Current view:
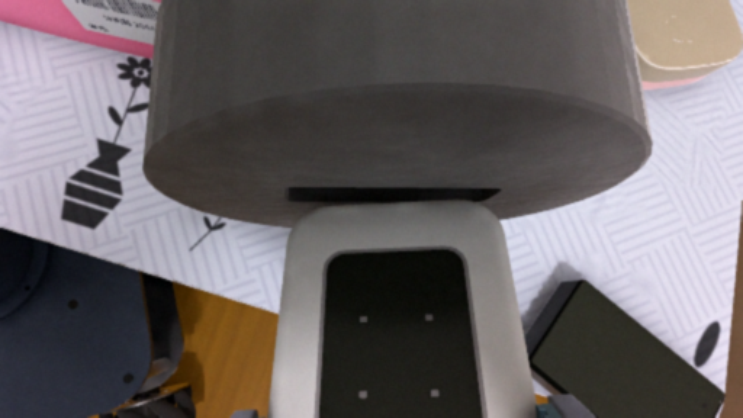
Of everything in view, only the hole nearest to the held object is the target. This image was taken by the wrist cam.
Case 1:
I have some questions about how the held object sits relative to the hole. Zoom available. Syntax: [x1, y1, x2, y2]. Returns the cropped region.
[190, 38, 570, 418]
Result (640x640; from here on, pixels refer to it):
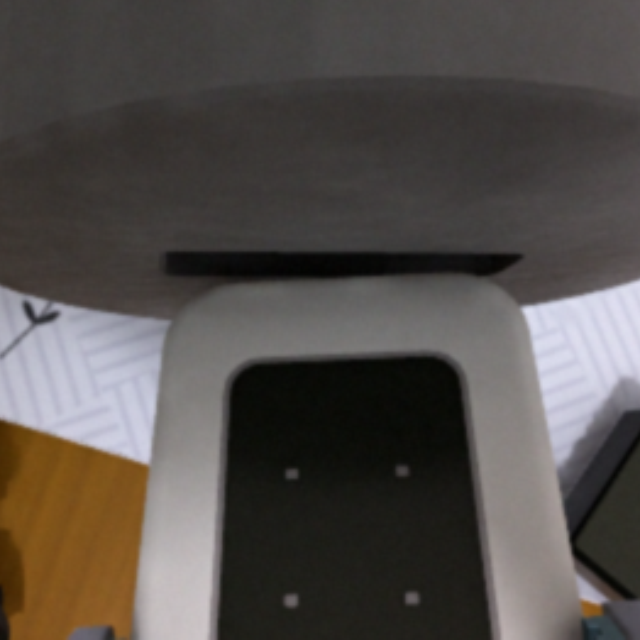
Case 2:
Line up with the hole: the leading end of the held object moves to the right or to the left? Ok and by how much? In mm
0.3 mm left
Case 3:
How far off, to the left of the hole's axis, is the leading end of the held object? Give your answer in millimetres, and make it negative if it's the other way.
-0.3
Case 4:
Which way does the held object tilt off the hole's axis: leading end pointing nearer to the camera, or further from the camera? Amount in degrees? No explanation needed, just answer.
19.2° further
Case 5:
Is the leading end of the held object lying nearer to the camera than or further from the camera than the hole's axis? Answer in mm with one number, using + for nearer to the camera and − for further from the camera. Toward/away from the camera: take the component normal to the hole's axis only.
-5.7
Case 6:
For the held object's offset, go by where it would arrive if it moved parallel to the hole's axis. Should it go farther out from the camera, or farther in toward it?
Farther in toward the camera, 5.7 mm.
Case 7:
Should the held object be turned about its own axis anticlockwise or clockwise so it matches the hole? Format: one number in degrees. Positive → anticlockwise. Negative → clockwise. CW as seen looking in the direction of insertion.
-11.5
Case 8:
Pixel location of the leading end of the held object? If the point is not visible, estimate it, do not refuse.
[342, 294]
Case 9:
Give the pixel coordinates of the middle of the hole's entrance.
[339, 265]
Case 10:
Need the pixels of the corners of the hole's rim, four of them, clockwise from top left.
[152, 251], [531, 253], [492, 277], [161, 276]
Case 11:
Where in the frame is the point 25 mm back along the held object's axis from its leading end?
[347, 437]
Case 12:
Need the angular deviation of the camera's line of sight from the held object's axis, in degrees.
59.0
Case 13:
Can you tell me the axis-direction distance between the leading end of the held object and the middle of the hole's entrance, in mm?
3.6
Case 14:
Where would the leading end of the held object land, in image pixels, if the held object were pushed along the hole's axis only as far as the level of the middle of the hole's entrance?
[341, 273]
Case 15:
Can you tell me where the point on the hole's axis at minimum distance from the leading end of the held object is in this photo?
[340, 287]
